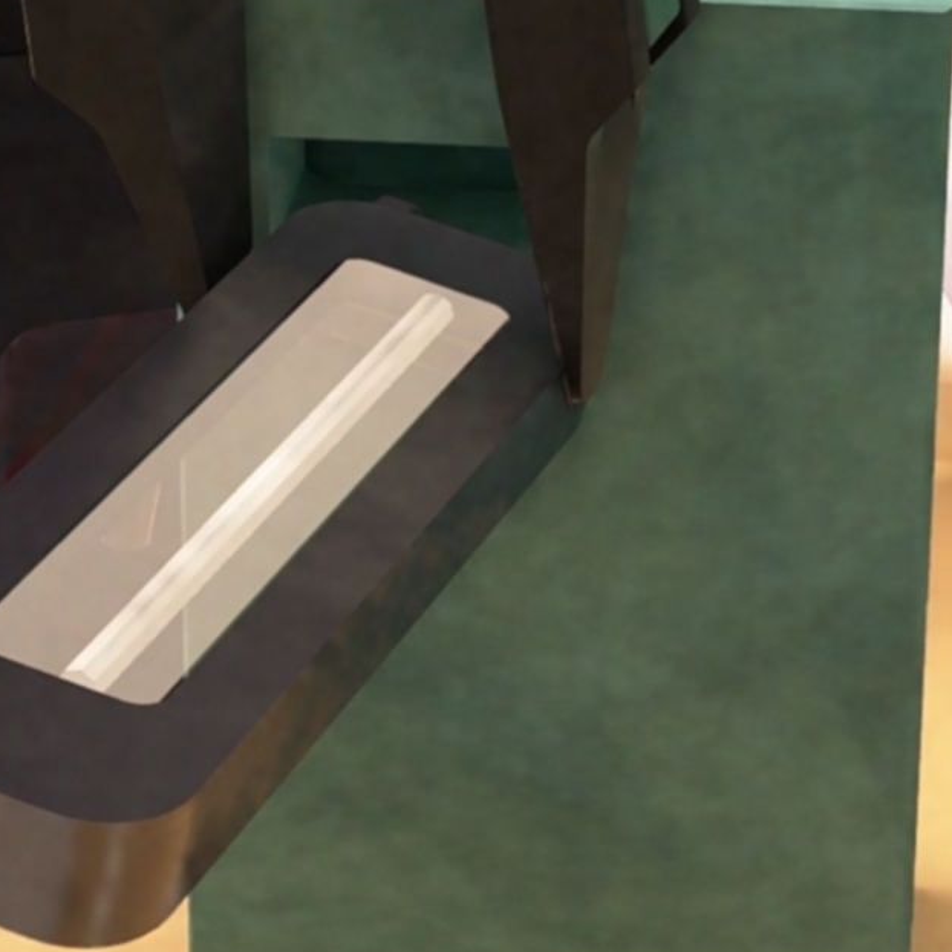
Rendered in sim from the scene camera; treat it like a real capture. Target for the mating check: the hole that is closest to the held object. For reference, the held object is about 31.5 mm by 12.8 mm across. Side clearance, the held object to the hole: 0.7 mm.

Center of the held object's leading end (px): (489,267)
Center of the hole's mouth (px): (439,212)
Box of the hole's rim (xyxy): [269, 136, 610, 289]
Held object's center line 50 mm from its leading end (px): (298,471)
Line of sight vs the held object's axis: 29°
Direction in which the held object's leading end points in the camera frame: [0.32, -0.37, 0.87]
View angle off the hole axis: 22°
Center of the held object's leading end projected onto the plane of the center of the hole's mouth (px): (493,252)
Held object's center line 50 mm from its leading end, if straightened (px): (431,483)

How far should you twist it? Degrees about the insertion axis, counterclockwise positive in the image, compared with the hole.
+11

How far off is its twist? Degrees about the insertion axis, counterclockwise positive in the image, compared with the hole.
-11

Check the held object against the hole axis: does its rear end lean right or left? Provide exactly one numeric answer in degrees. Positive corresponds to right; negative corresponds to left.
-13

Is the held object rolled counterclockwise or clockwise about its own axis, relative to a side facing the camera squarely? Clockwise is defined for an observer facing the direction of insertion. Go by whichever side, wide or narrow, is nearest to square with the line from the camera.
Counterclockwise

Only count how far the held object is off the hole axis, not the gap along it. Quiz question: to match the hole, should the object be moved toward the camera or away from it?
Toward it

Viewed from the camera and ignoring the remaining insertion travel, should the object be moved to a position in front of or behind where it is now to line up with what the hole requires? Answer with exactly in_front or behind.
in_front

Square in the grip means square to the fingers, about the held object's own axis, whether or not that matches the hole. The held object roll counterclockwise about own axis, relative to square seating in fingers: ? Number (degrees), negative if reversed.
-18
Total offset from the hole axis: 6.6 mm
